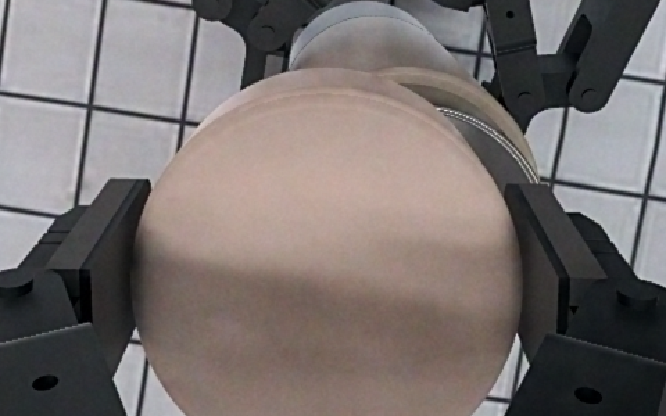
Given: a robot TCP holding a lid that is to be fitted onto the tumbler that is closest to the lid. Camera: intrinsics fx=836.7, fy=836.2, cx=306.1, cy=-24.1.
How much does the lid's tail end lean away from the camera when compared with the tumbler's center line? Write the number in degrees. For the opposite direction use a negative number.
-3

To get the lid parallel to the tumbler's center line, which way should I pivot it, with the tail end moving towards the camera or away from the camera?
Away

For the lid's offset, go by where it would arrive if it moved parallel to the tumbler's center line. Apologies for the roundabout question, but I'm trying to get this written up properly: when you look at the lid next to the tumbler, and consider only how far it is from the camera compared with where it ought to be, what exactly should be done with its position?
Move it farther from the camera

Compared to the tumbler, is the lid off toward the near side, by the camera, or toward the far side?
Toward the near side, 8.8 mm.

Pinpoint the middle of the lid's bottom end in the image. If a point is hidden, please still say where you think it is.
(326, 233)

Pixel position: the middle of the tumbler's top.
(413, 238)

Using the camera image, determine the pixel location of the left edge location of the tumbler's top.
(277, 262)

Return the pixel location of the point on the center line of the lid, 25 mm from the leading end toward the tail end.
(325, 285)

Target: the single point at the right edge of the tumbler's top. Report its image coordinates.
(551, 215)

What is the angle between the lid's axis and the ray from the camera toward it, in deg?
19°

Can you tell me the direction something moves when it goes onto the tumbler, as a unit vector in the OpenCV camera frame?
[0.01, -0.07, 1.00]

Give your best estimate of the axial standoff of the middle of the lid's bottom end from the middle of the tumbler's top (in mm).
12.3 mm

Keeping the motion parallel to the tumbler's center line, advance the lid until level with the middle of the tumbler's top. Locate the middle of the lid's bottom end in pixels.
(325, 211)
